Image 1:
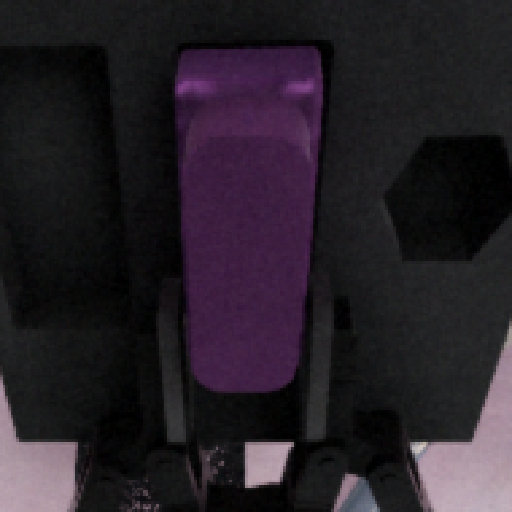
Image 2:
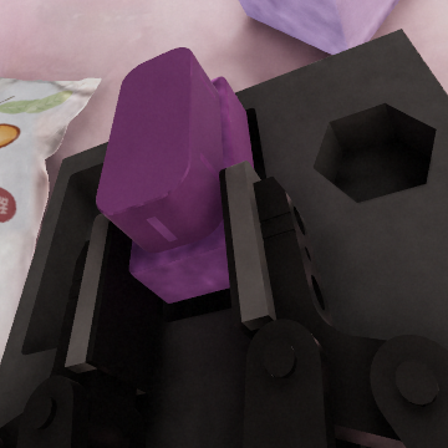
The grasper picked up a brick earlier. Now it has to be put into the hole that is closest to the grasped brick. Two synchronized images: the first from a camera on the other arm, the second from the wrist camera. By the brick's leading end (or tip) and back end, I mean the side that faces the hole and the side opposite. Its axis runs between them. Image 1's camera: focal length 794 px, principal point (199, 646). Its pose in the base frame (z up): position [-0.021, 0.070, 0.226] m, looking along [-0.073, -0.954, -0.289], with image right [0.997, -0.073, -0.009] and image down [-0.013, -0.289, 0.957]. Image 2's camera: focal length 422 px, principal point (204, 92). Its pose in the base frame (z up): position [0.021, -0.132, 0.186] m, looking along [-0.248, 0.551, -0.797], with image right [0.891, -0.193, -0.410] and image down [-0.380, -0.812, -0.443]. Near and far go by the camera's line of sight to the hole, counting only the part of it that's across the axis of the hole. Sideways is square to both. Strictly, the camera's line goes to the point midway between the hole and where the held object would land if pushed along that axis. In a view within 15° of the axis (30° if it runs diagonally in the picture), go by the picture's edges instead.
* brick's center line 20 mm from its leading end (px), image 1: (246, 243)
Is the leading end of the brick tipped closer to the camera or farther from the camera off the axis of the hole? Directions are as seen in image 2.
closer
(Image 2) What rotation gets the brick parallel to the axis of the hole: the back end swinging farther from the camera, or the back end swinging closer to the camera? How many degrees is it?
2° closer
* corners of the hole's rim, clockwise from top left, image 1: (172, 43), (335, 40), (307, 327), (184, 327)
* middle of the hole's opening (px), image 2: (215, 198)
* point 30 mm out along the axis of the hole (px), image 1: (249, 272)
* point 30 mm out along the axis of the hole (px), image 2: (167, 140)
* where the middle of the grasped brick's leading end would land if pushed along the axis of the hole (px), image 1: (247, 198)
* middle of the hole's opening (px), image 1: (249, 204)
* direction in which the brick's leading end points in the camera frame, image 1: [0.04, -0.81, 0.59]
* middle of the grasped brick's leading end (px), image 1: (247, 201)
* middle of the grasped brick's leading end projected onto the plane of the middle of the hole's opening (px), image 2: (213, 194)
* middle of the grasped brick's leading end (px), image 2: (211, 192)
